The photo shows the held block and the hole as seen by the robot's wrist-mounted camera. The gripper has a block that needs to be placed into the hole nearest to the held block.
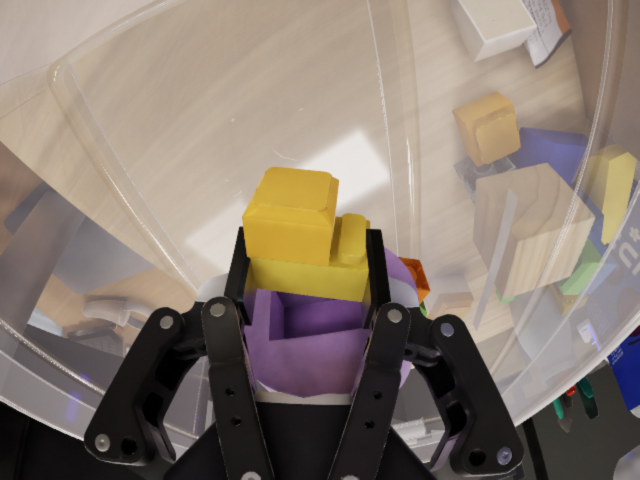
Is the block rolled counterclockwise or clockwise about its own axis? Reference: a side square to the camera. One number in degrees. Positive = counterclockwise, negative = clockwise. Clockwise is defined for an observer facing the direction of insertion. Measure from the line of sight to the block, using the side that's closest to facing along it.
-5
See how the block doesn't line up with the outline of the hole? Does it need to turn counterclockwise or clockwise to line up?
counterclockwise
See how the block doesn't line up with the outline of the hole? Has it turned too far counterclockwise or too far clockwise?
clockwise
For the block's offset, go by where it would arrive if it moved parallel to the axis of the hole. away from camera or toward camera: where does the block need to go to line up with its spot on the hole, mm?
toward camera, 7 mm
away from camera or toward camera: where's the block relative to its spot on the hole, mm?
away from camera, 7 mm
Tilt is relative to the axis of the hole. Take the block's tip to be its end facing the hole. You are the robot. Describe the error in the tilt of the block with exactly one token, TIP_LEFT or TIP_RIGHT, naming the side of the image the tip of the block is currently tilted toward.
TIP_LEFT
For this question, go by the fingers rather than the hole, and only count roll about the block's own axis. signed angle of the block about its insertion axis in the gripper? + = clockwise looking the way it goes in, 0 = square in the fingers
+6°
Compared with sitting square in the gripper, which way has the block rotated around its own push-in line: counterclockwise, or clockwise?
It has rotated clockwise, by 6 degrees.
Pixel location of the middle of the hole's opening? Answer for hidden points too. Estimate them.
(319, 303)
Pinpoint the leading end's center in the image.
(311, 268)
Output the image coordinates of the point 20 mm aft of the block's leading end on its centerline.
(313, 235)
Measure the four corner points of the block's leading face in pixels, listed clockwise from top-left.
(268, 239), (364, 251), (362, 302), (251, 287)
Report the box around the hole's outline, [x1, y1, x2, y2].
[268, 267, 377, 340]
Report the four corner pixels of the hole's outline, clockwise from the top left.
(271, 283), (366, 267), (377, 325), (268, 340)
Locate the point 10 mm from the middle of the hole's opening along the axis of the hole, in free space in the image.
(315, 291)
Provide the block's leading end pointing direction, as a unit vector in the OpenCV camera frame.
[-0.06, 0.75, 0.66]
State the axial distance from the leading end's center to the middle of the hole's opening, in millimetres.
19
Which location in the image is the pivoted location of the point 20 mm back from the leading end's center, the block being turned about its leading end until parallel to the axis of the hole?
(301, 238)
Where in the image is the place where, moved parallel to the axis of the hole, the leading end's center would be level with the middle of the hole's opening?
(319, 291)
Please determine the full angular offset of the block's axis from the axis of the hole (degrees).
15
